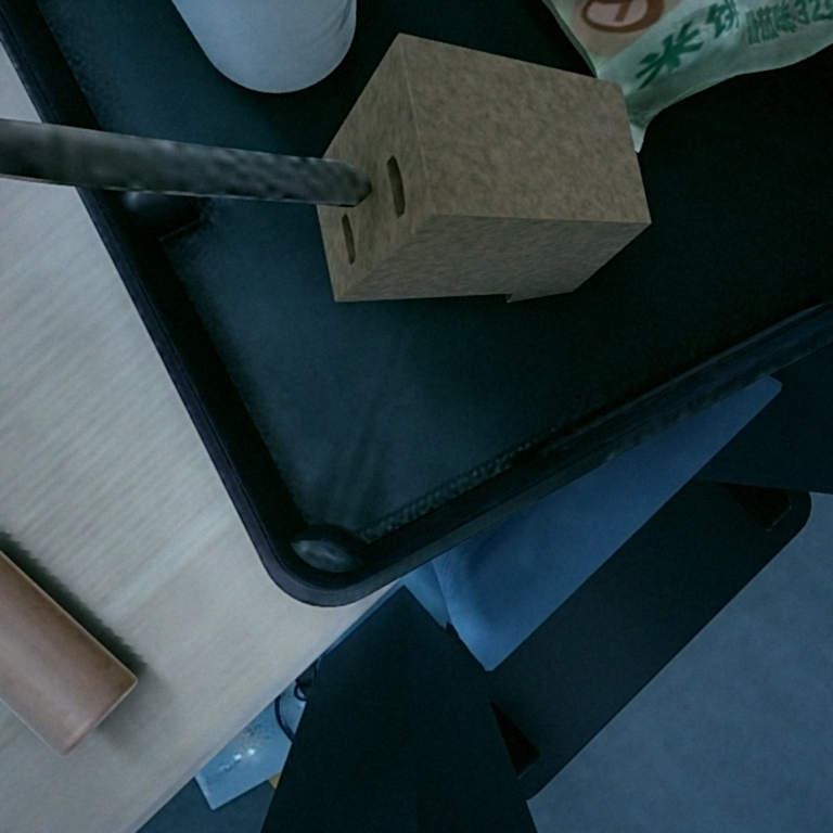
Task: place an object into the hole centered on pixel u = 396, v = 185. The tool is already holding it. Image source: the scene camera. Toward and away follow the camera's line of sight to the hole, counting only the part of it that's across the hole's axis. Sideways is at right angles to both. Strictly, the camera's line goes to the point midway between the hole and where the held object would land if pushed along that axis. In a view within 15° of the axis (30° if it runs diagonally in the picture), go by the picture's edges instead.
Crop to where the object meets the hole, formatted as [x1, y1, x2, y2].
[160, 20, 410, 270]
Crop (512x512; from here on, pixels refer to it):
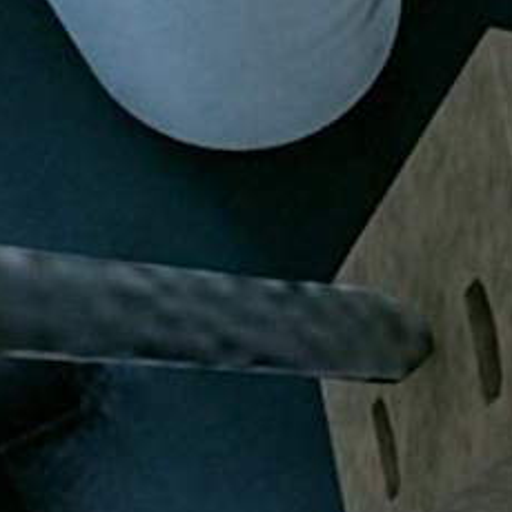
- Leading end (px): x=428, y=338
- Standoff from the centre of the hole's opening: 1.1 mm
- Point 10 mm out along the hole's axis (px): x=391, y=332
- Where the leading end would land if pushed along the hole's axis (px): x=438, y=339
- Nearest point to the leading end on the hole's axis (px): x=475, y=338
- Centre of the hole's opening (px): x=485, y=339

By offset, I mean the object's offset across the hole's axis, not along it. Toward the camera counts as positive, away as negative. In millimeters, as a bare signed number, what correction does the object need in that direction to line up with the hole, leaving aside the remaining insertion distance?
10.1

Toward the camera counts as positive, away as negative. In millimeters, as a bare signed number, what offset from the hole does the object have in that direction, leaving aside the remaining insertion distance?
-10.1
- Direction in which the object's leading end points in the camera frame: [0.82, -0.15, 0.56]

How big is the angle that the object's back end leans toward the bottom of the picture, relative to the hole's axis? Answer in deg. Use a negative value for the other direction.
-1.7

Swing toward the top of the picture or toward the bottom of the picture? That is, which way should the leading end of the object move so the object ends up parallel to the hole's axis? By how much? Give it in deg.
1.7° up

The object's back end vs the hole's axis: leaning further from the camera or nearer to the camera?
Nearer

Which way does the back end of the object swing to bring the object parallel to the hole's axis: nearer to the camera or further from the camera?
Further
